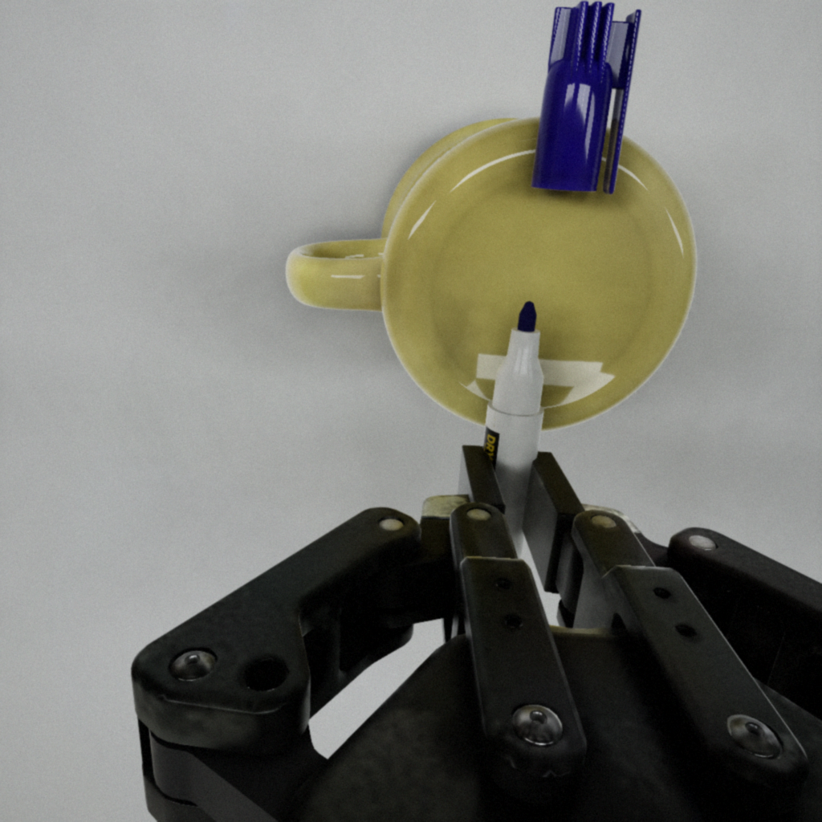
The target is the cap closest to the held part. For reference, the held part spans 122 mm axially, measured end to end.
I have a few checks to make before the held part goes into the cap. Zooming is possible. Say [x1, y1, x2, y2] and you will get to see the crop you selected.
[360, 120, 680, 440]
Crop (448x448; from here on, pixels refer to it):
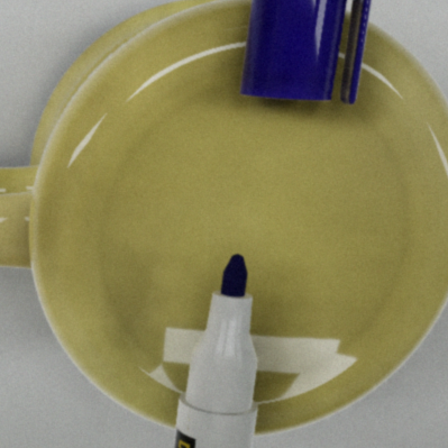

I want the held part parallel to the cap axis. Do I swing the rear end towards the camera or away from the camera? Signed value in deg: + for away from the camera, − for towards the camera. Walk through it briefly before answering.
Leading end at (238, 253)
30 mm back along its center line: (217, 408)
If it were straight, that would be at (217, 405)
The difference has a component of 3.2 px towards the camera
At about 1.94 px/mm, that's 3.2 / 1.94 = 1.6 mm
Its rear end leans asin(1.6 / 30) = 3° that way, so its leading end points away from the camera
Answer: 3

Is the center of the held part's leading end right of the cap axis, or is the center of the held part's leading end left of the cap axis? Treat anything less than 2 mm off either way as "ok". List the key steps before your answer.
Leading end at (238, 253), cap at (284, 97)
Gap along the axis ≈ 26.5 mm
Pushed straight in, it lands at (259, 97)
Its miss has a component of 25.3 px left
Scale that way ≈ 5.94 px/mm
Offset = 25.3 / 5.94 = 4.3 mm
Answer: Left
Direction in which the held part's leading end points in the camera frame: [0.07, -0.94, -0.34]
